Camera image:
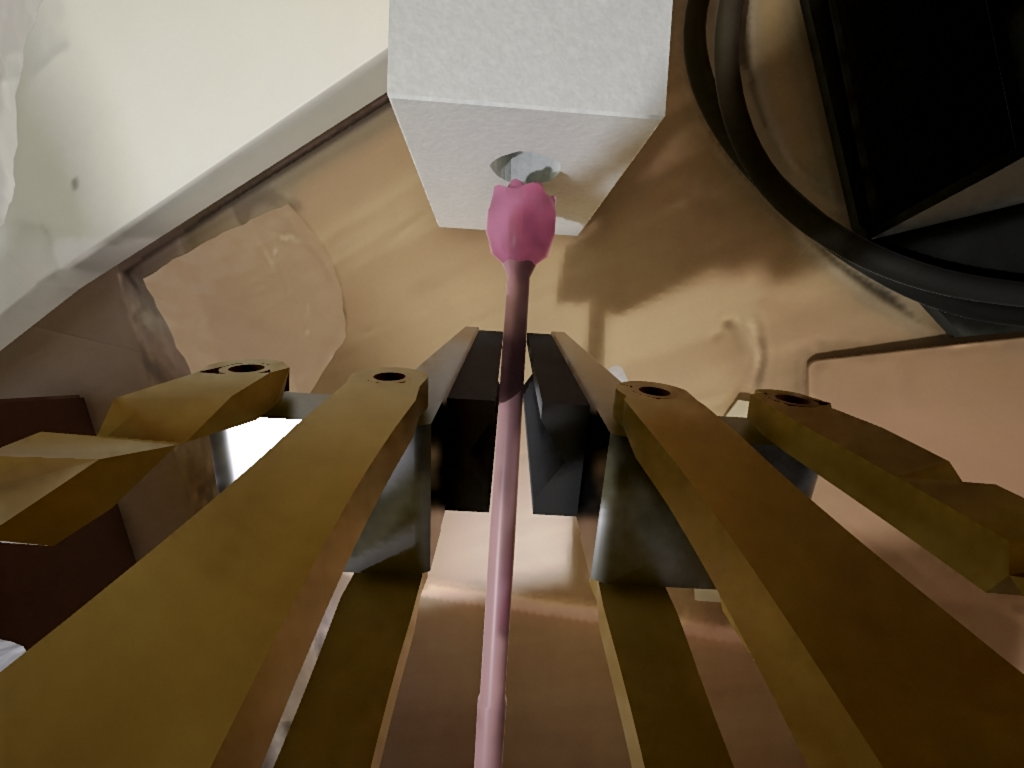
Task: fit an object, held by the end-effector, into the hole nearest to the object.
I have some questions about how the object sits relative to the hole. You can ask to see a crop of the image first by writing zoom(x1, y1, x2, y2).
zoom(330, 50, 680, 400)
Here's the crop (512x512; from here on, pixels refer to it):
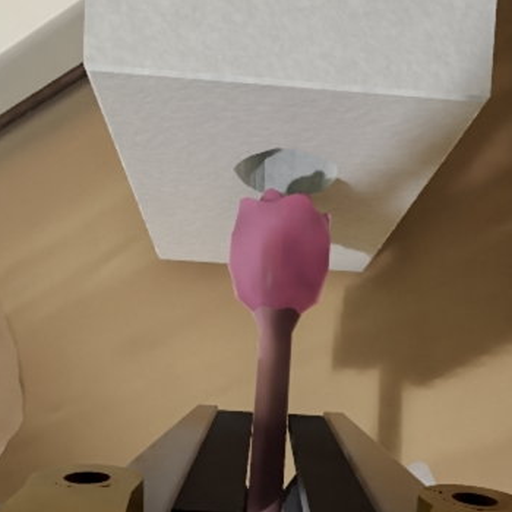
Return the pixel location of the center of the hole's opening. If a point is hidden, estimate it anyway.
[286, 174]
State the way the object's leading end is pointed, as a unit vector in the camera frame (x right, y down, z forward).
[0.06, -1.00, -0.06]
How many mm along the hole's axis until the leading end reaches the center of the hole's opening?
6.7 mm
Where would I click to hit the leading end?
[283, 201]
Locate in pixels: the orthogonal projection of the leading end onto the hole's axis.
[284, 207]
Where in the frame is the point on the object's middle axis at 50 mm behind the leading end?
[268, 450]
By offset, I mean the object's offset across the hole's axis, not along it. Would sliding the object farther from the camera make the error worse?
No
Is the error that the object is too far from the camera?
No
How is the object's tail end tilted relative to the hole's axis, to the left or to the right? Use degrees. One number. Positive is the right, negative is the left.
-1
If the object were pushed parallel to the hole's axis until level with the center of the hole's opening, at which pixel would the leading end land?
[285, 167]
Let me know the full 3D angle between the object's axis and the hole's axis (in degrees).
1 degree
